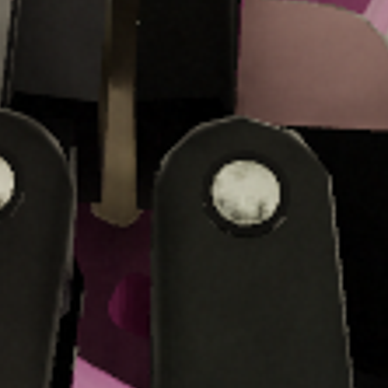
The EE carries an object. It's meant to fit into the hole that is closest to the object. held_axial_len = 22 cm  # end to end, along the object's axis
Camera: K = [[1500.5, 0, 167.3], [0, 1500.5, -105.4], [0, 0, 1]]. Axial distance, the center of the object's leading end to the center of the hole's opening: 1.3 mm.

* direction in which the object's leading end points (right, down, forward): [-0.05, 0.78, 0.62]
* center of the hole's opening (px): (140, 304)
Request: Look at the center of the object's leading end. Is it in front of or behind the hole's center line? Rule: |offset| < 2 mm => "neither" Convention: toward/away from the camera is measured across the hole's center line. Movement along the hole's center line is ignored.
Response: behind
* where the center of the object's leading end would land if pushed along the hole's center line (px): (118, 212)
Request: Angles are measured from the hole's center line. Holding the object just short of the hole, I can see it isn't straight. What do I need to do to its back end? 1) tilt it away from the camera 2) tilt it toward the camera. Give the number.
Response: 2
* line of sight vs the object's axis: 40.0°
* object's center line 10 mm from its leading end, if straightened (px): (119, 168)
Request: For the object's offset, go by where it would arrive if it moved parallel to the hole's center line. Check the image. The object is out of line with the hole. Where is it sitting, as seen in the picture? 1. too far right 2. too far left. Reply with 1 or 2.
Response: 2
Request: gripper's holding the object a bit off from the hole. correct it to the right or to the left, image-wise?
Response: to the right
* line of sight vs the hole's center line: 16.2°
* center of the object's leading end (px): (118, 207)
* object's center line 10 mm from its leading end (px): (122, 133)
